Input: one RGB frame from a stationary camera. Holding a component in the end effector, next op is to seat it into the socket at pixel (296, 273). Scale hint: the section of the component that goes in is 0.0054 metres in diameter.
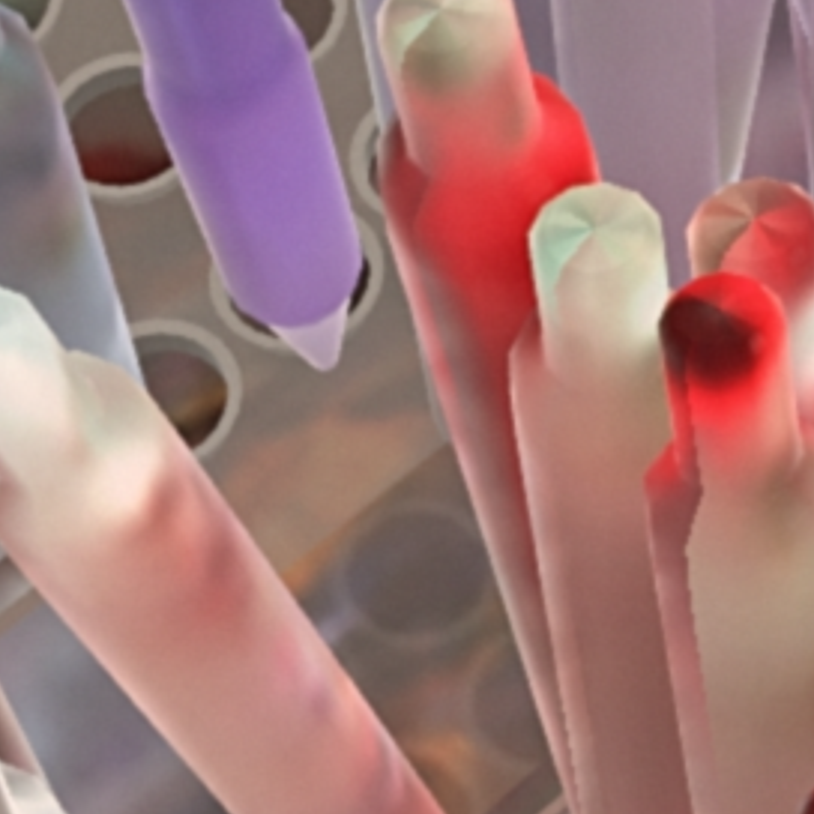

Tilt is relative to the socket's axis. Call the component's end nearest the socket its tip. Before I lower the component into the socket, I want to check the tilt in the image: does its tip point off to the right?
Yes

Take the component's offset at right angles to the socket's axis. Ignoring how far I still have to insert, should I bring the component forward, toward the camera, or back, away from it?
I should bring it back.

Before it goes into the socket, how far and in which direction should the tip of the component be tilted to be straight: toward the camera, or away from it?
2° toward the camera
